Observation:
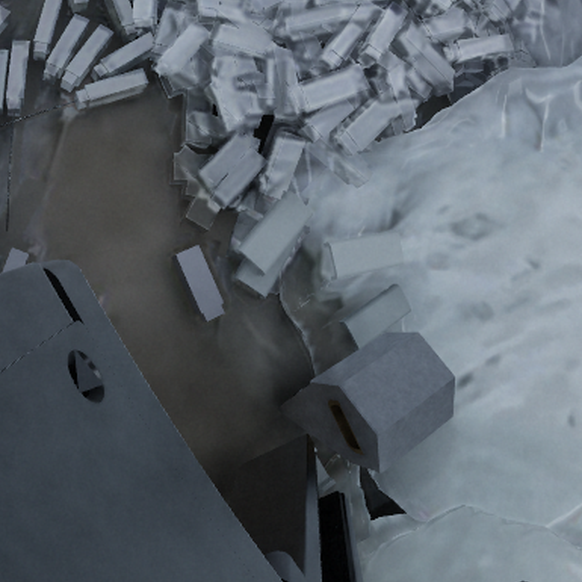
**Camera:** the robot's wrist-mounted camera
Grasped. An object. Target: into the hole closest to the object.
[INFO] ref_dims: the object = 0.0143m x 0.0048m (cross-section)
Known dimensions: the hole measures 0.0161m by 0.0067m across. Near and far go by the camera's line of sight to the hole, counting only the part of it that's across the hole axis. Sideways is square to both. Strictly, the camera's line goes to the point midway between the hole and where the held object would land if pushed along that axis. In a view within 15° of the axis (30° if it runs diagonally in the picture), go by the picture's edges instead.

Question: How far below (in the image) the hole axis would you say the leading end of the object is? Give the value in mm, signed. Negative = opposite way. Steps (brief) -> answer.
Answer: Leading end at [322, 463], hole at [344, 427]
Gap along the axis ≈ 11.3 mm
Pushed straight in, it lands at [349, 444]
Its miss has a component of 16.9 px toward the bottom of the picture
Scale that way ≈ 3.19 px/mm
Offset = 16.9 / 3.19 = 5.3 mm
Answer: +5.3
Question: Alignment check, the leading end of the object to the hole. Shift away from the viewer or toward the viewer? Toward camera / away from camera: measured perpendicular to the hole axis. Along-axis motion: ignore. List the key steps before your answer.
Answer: Leading end at [322, 463], hole at [344, 427]
Gap along the axis ≈ 11.3 mm
Pushed straight in, it lands at [349, 444]
Its miss has a component of 5.6 px away from the viewer
Scale that way ≈ 1.19 px/mm
Offset = 5.6 / 1.19 = 4.7 mm
Answer: Toward
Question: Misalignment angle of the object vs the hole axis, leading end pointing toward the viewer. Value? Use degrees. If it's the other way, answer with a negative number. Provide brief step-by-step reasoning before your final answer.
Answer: Leading end at [322, 463]
10 mm back along its center line: [296, 482]
If it were straight, that would be at [296, 481]
The difference has a component of 0.7 px away from the viewer
At about 0.86 px/mm, that's 0.7 / 0.86 = 0.8 mm
Its tail end leans asin(0.8 / 10) = 5° that way, so its leading end points toward the viewer
Answer: +5
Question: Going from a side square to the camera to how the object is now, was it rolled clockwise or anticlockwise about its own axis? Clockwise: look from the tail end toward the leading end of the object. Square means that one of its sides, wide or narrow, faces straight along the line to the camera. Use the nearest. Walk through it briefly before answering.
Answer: Across its leading end, its midline runs from [311, 445] to [332, 481]
Square to the camera, that would run from [308, 445] to [336, 481]
So it's rolled about 26° clockwise
Answer: Clockwise
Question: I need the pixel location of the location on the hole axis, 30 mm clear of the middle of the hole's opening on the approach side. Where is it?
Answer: [265, 480]
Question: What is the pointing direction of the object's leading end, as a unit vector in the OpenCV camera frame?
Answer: [0.78, -0.51, 0.37]
